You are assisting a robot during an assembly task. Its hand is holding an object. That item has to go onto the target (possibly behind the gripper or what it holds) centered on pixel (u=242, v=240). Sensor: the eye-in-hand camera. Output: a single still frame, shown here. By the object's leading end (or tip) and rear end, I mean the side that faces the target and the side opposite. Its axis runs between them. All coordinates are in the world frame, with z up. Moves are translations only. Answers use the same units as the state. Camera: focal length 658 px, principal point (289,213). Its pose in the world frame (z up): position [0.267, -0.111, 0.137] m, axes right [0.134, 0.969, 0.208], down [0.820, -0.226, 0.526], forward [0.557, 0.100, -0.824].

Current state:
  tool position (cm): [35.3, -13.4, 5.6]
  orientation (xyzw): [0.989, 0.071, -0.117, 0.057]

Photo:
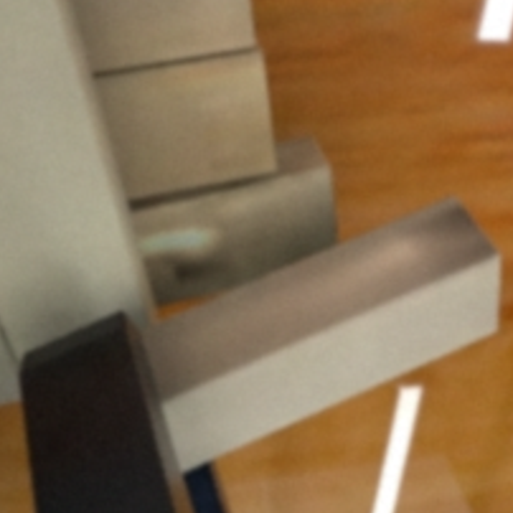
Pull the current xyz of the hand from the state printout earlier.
[35.3, -13.4, 5.6]
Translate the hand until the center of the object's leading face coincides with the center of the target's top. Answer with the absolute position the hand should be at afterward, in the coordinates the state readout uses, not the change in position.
[34.9, -13.5, 3.7]
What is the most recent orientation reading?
[0.989, 0.071, -0.117, 0.057]
